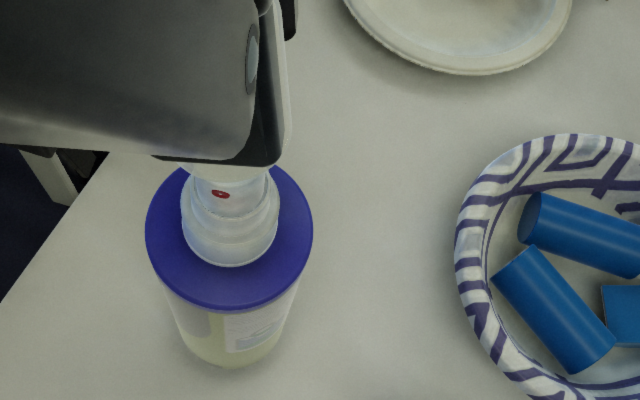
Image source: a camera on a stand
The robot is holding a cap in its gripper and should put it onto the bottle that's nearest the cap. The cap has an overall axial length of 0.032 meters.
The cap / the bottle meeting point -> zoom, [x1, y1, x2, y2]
[120, 80, 380, 340]
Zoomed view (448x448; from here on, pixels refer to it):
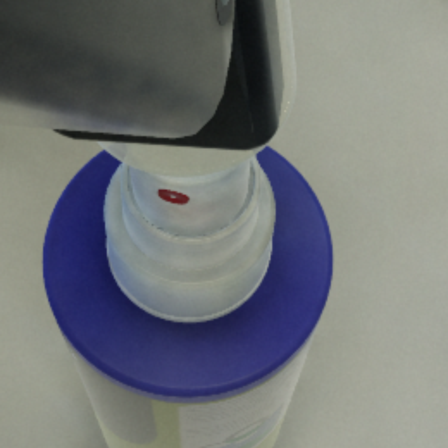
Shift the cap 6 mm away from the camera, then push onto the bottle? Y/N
No. Tilt the cap's rear end 5 degrees right and 7 degrees towards the camera, pivoting on its lower end. Then make that move, and push it straight on.
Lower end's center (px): (187,82)
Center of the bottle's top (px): (189,126)
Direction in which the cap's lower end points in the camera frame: [-0.03, 0.47, 0.88]
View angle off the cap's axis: 34 degrees
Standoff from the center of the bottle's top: 25 mm
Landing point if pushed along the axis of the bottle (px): (188,168)
